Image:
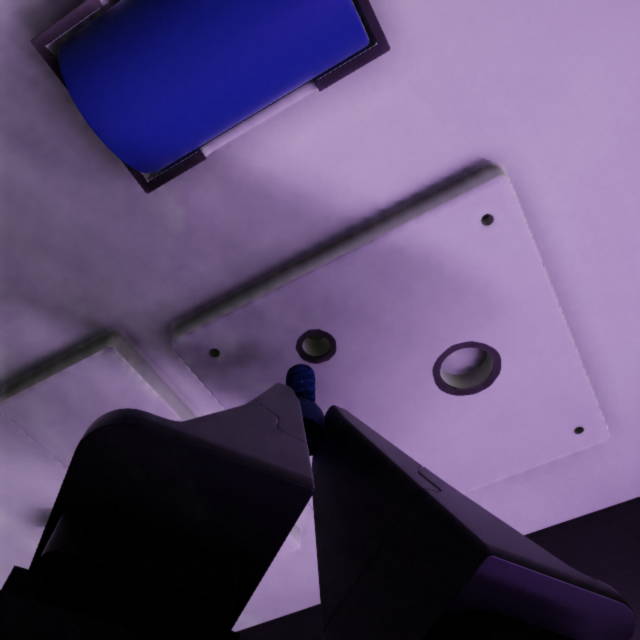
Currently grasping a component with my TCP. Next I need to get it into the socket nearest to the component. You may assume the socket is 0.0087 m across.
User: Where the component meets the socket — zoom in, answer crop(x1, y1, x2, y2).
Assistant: crop(240, 310, 360, 430)
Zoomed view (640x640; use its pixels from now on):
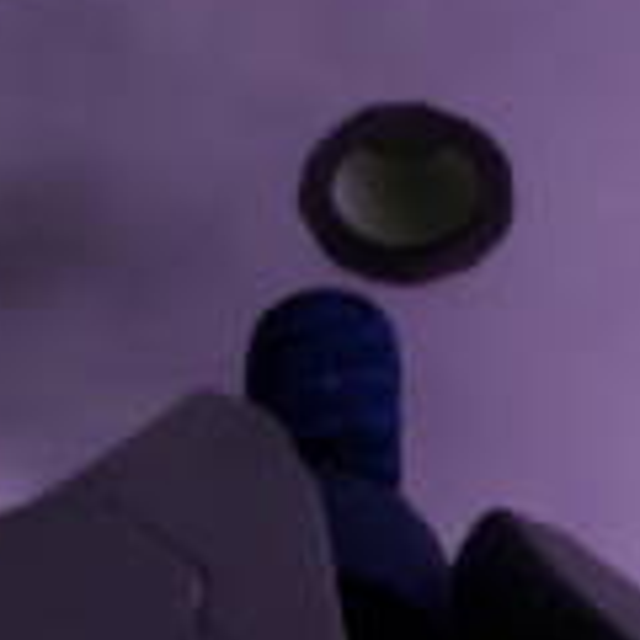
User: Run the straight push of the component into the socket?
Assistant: Not yet. Tilt the component's back end 6.2 degrees away from the camera, pivoting on its leading end. Move the component 4.7 mm right and 0.6 mm away from the camera. Then slide it straight in.
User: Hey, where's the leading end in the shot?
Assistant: [324, 353]
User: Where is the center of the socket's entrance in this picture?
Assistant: [407, 196]
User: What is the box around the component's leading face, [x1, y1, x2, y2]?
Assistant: [247, 287, 401, 417]
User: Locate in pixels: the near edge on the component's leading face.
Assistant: [323, 286]
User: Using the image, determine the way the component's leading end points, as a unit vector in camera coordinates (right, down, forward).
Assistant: [-0.01, -0.45, 0.89]
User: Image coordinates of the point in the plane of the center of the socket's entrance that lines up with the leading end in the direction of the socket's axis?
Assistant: [327, 187]
